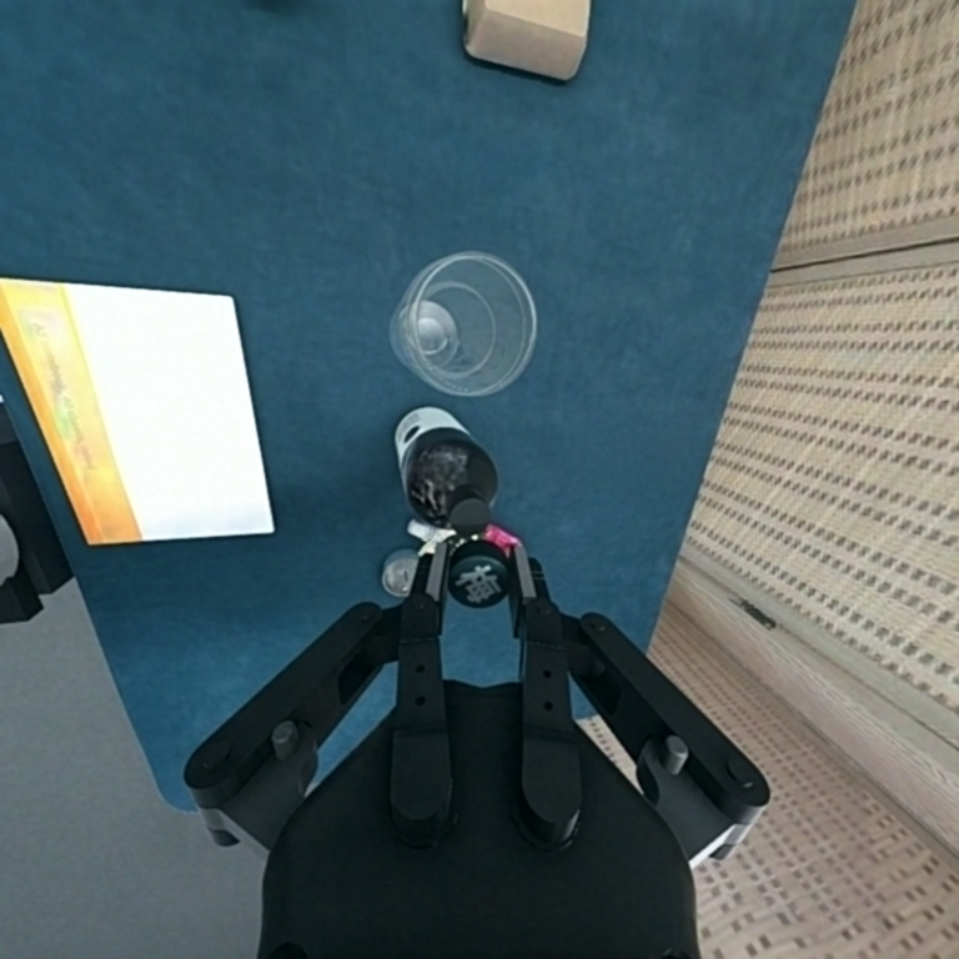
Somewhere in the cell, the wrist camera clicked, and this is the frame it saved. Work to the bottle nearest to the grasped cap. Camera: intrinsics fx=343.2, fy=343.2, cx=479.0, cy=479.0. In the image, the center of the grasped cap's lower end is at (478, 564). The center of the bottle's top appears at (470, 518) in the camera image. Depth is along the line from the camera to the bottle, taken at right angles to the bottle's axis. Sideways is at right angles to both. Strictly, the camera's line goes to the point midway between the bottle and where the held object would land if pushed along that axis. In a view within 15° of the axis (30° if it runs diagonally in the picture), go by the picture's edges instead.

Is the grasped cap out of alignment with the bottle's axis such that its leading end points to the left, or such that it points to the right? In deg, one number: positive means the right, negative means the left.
14
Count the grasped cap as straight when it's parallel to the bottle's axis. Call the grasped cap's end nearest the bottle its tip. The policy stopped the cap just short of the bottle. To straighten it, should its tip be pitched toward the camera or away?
Its tip should be pitched toward the camera.
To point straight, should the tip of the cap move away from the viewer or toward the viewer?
toward
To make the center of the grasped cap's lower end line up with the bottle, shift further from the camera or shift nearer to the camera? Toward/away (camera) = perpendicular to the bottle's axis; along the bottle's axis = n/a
Nearer
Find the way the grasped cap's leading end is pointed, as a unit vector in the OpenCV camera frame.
[-0.01, -0.36, 0.93]
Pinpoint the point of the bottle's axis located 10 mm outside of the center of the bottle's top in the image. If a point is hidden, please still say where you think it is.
(475, 526)
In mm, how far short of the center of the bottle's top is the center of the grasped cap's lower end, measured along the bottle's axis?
28.0 mm
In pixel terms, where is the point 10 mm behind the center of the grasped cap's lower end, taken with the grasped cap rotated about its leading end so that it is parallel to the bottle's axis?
(484, 576)
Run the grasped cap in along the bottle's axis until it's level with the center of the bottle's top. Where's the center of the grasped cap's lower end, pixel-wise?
(465, 536)
